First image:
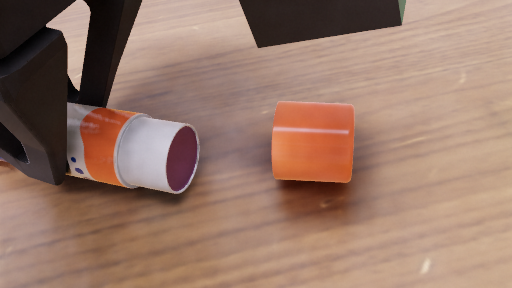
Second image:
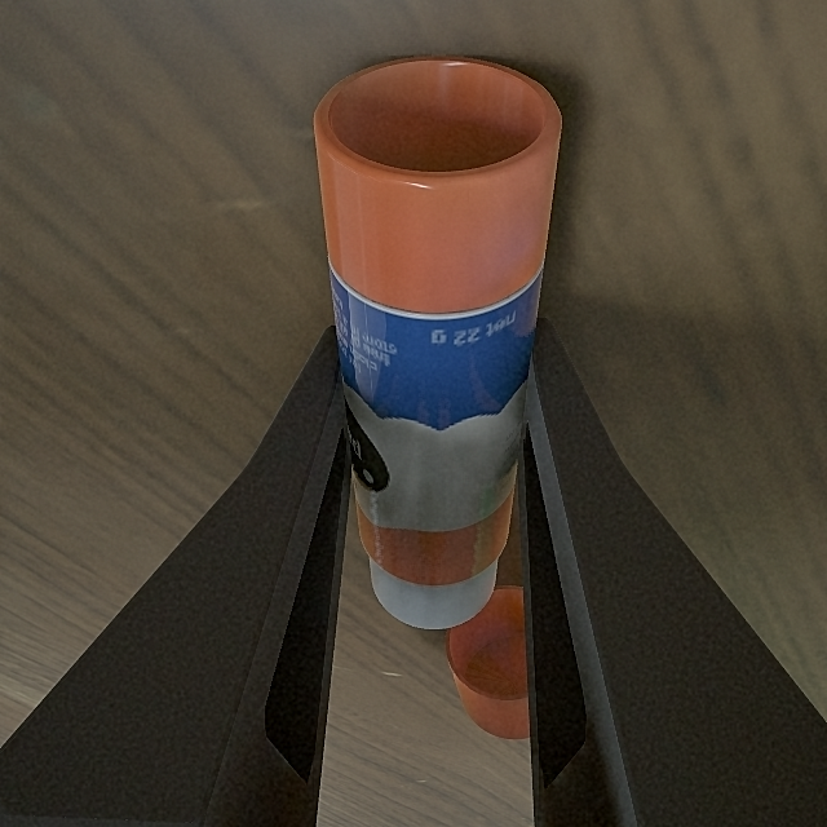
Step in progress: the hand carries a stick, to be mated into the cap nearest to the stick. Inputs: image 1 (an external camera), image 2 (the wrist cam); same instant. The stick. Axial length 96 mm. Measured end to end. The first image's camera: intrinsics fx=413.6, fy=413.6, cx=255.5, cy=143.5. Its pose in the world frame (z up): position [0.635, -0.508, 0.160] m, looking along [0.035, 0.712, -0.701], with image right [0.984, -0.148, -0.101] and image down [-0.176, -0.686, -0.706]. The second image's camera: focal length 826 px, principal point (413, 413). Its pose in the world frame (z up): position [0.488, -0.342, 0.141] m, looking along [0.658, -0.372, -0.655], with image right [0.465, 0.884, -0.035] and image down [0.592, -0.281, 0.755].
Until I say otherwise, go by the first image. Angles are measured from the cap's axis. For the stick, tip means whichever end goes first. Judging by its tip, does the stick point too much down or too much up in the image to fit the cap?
down
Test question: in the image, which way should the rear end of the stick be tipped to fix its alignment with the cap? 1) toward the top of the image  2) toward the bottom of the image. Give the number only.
2
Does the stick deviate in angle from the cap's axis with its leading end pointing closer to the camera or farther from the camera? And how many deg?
closer, 6°
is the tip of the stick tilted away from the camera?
no
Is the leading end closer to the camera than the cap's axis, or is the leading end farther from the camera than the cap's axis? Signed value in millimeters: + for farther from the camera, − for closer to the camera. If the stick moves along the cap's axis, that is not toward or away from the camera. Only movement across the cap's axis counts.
-8
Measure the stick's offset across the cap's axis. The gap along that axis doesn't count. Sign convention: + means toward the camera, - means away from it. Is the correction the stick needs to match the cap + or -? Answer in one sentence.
The correction is -.
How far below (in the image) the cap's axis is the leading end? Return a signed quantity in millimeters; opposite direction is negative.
+8
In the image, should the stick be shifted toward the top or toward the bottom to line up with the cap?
Toward the top
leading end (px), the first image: (183, 159)
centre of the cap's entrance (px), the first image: (277, 140)
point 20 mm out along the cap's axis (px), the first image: (222, 137)
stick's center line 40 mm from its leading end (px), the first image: (88, 141)
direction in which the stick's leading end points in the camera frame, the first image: [0.94, 0.15, -0.30]
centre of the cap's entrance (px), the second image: (506, 639)
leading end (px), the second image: (433, 572)
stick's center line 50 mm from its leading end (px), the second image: (434, 399)
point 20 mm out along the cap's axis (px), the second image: (498, 595)
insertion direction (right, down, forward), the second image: [0.16, 0.65, 0.74]
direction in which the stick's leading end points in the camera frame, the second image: [0.01, 0.66, 0.75]
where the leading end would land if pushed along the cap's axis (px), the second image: (453, 643)
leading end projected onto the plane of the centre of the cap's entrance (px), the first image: (273, 164)
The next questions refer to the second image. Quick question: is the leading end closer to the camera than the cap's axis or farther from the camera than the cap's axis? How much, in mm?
farther, 2 mm
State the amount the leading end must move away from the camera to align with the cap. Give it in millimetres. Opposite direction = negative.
-2
